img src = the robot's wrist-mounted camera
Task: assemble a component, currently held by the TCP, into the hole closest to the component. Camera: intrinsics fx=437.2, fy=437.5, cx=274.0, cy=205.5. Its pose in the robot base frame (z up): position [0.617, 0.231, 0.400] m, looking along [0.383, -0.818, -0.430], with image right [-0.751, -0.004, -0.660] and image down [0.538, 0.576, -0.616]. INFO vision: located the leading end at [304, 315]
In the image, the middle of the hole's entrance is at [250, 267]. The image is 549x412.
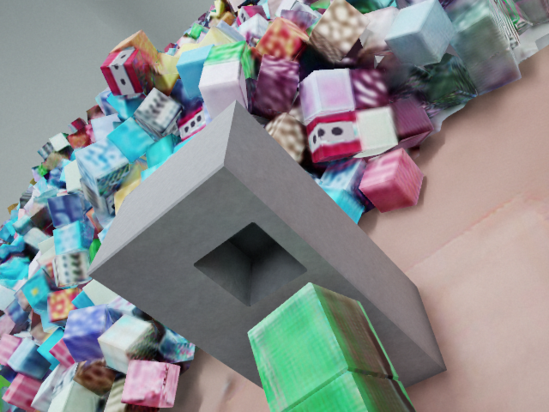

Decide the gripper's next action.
Swing the component's tail end 17° to the left and 11° toward the viewer, pivoting on its leading end. Turn it 4° clockwise, as seen from its tail end. Shift the component 13 mm to the left. Then slide it straight in.

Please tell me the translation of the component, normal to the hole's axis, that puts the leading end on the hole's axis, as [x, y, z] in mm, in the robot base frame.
[10.3, 0.0, 8.7]

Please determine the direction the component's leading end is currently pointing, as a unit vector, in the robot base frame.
[0.11, -0.94, 0.33]

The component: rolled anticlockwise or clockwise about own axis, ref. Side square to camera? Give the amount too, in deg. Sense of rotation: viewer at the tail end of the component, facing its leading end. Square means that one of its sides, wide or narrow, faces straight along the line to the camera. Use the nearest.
30° anticlockwise

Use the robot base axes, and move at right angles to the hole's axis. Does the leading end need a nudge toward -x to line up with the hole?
no
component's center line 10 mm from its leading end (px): [320, 354]
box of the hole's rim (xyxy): [192, 221, 308, 307]
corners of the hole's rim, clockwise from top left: [192, 264], [253, 221], [308, 270], [248, 307]
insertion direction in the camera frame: [0.00, -0.58, 0.82]
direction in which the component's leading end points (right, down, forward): [-0.29, -0.68, 0.67]
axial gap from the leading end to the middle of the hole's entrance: 17 mm
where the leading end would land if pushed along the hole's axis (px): [301, 267]
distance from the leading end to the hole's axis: 13 mm
